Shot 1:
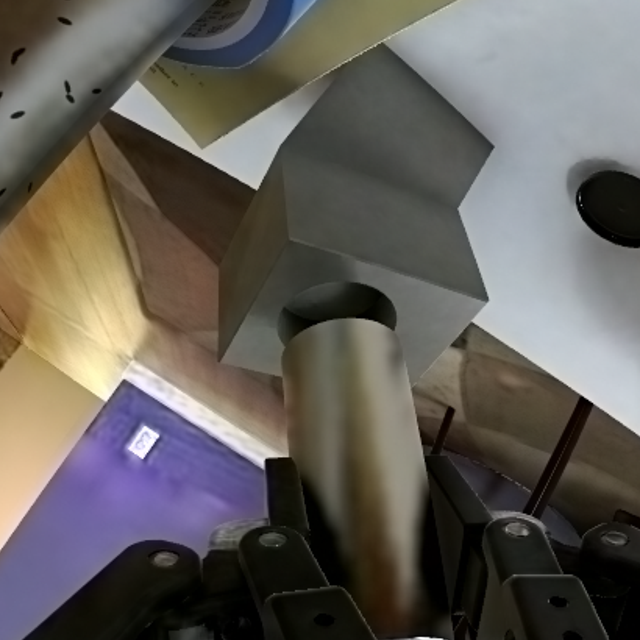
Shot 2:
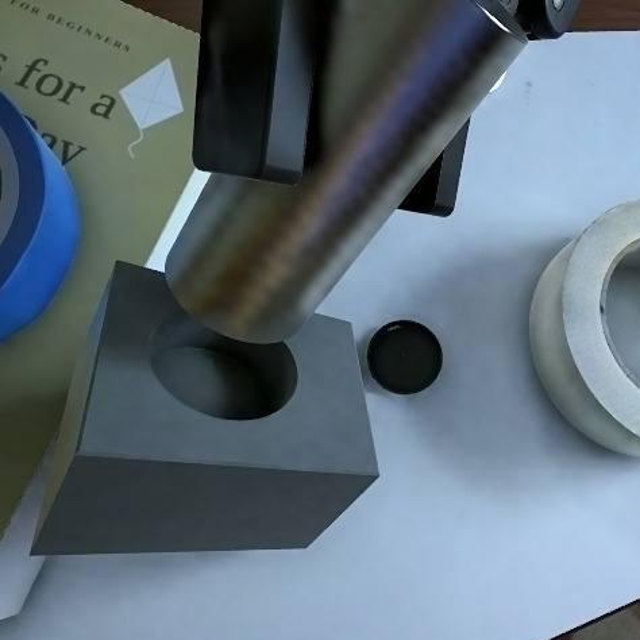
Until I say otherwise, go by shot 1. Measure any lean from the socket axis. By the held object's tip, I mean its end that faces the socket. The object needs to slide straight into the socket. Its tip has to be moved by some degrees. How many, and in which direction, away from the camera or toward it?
3 degrees, away from the camera.
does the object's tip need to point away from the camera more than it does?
yes
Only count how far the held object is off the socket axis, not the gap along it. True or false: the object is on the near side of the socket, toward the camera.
True
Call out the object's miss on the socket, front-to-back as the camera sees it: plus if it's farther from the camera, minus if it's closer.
-7 mm
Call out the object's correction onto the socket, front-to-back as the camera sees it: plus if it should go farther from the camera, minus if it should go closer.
+7 mm
